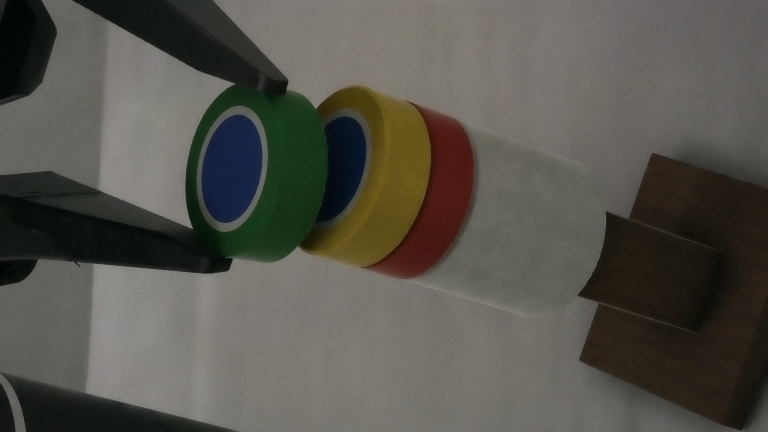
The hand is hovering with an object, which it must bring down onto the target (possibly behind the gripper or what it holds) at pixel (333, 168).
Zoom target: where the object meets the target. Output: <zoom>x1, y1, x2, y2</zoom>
<zoom>120, 20, 450, 350</zoom>
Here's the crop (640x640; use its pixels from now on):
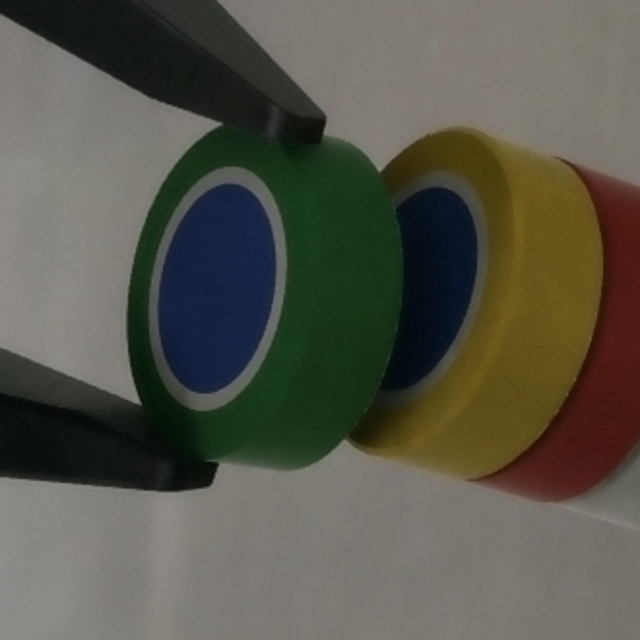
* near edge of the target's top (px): [505, 317]
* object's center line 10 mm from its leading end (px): [237, 292]
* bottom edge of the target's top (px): [359, 452]
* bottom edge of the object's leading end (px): [270, 468]
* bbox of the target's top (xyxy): [312, 126, 520, 455]
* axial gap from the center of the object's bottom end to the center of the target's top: 6 mm
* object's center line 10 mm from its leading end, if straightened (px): [237, 281]
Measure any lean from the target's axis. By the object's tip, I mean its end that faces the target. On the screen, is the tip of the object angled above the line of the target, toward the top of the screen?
Yes
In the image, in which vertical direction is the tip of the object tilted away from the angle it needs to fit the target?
Up
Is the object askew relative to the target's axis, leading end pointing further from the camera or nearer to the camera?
further
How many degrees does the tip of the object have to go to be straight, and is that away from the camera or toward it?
3°, toward the camera
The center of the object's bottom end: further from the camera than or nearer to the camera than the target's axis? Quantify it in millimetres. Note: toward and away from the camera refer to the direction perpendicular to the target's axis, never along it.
further, 12 mm
